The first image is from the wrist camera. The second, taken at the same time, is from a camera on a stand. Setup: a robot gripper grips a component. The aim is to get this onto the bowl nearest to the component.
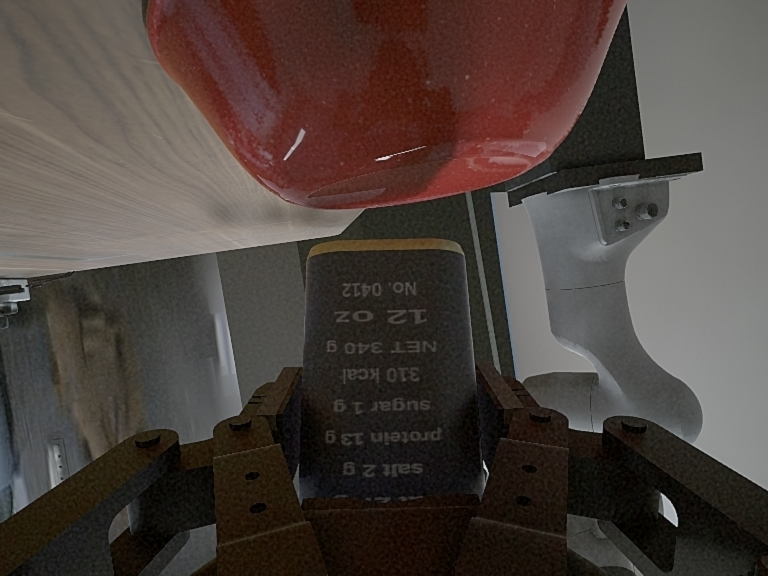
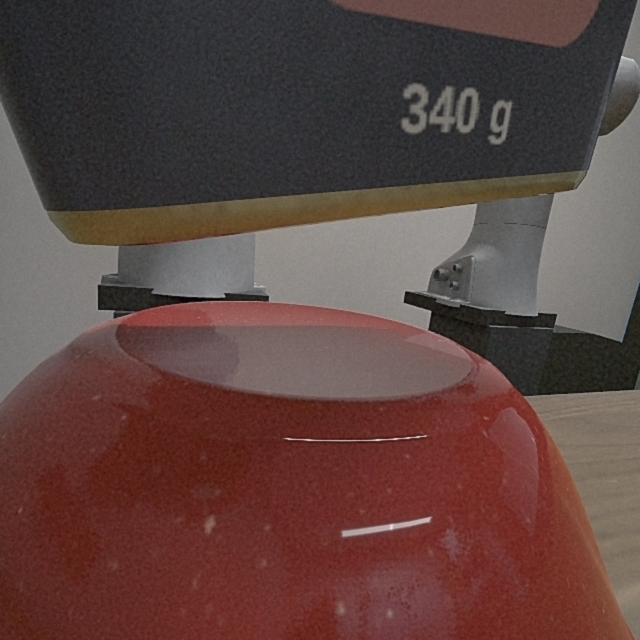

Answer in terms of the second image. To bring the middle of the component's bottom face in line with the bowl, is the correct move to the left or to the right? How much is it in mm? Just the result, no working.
left, 7.2 mm

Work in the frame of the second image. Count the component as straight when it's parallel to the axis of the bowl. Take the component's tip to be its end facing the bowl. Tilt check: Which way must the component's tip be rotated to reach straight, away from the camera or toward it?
The tip must be rotated 14° toward the camera.

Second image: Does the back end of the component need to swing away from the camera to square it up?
Yes

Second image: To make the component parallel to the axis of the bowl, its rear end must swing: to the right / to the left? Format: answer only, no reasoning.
right

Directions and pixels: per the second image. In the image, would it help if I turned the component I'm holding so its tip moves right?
No

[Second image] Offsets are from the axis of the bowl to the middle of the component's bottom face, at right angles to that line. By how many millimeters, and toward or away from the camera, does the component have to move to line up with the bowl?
13.9 mm away from the camera.

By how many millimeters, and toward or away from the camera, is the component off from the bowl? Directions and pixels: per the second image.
13.9 mm toward the camera.
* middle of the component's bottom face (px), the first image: (384, 275)
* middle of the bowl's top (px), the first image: (414, 187)
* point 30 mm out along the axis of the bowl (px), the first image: (425, 268)
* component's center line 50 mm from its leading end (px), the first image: (388, 413)
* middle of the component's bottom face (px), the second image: (349, 203)
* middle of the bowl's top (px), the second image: (302, 329)
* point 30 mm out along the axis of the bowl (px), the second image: (315, 209)
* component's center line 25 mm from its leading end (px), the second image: (347, 48)
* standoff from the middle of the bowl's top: 30.3 mm
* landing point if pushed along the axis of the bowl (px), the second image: (331, 347)
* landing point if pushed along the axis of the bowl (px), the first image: (372, 193)

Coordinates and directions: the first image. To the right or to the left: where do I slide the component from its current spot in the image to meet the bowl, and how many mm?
To the right, 15.6 mm

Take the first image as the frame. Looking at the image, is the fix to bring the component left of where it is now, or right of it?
The fix is to bring it right.
